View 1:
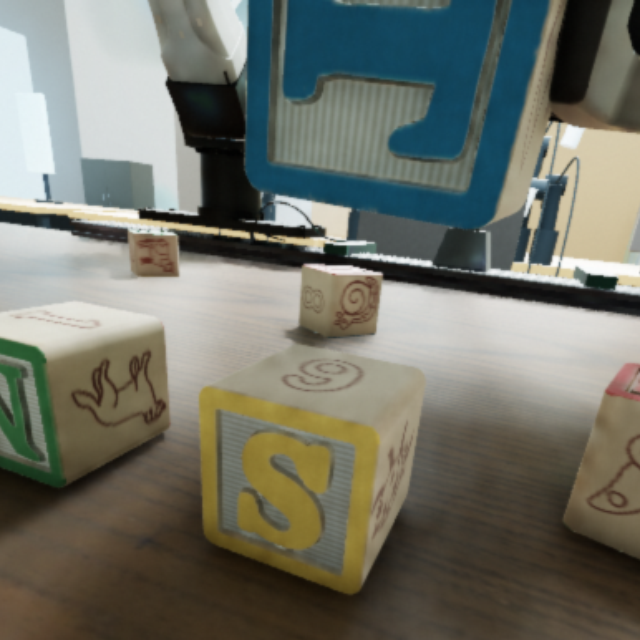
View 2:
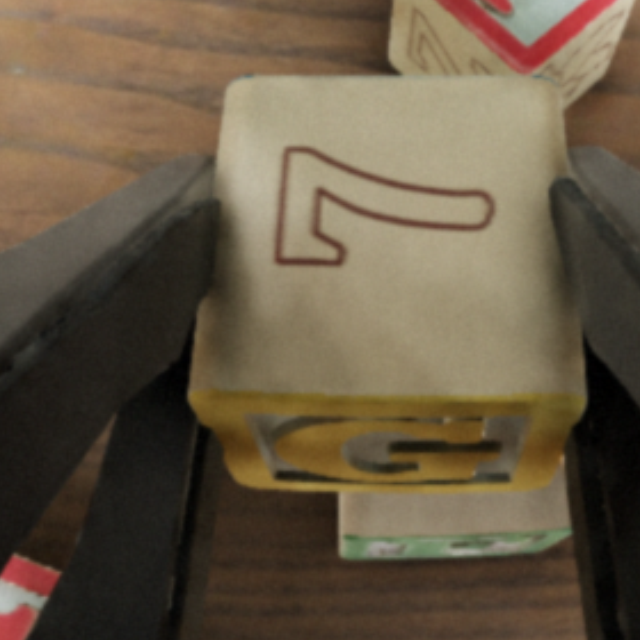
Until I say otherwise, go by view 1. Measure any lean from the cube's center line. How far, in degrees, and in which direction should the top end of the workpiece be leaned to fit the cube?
2.4° to the left
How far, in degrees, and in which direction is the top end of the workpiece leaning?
2.4° to the right
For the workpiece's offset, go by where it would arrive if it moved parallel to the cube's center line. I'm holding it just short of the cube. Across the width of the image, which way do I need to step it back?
To the left.
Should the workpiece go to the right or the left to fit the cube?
It should go to the left.
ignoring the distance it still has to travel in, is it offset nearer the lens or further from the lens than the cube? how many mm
nearer the lens, 5 mm
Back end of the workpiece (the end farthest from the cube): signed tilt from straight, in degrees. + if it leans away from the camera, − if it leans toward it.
-5.8°
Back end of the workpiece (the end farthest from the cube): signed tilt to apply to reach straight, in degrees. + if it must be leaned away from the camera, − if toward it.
5.8°
